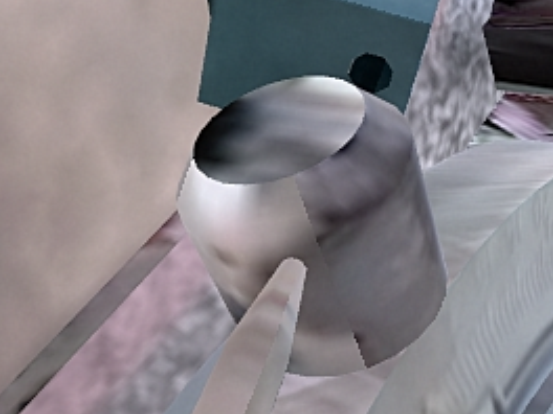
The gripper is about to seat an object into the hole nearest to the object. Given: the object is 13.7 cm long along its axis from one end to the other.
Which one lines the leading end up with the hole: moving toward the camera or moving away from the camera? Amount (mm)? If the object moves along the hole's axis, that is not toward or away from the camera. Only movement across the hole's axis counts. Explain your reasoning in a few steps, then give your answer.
Leading end at [293, 268], hole at [370, 73]
Gap along the axis ≈ 70.3 mm
Pushed straight in, it lands at [375, 63]
Its miss has a component of 11.1 px toward the camera
Scale that way ≈ 4.09 px/mm
Offset = 11.1 / 4.09 = 2.7 mm
Answer: Away, 2.7 mm
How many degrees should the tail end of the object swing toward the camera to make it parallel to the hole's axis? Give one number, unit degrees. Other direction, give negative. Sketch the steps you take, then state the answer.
Leading end at [293, 268]
20 mm back along its center line: [257, 355]
If it were straight, that would be at [255, 364]
The difference has a component of 7.7 px toward the camera
At about 5.3 px/mm, that's 7.7 / 5.3 = 1.5 mm
Its tail end leans asin(1.5 / 20) = 4° that way, so its leading end points away from the camera
Answer: -4
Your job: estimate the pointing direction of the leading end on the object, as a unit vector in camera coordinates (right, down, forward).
[0.29, -0.41, 0.87]
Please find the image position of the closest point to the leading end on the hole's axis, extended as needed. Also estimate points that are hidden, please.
[286, 280]
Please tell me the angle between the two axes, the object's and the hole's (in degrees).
4°
